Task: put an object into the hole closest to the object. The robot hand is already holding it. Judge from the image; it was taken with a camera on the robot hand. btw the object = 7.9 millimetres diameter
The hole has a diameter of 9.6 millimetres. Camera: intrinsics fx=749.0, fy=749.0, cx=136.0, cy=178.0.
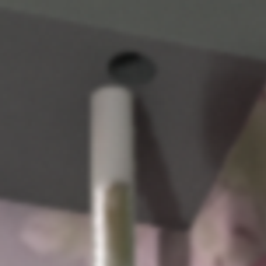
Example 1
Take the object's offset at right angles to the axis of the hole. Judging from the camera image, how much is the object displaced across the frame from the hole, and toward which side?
3 mm toward the left
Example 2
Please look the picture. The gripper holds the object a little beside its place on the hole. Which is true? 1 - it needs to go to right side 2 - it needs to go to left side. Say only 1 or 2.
1
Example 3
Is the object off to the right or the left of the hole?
It's off to the left.
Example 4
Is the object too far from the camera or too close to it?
Too far from the camera, by 2 mm.
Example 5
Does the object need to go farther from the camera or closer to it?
Closer to the camera, by 2 mm.
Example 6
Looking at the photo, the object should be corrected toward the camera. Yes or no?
Yes
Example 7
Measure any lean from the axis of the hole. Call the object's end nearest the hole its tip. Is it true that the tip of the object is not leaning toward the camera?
No
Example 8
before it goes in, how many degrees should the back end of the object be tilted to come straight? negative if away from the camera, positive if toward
+11.0°
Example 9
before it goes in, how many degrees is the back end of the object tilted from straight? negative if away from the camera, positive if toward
-11.0°
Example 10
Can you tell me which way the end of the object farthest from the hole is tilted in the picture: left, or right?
Right
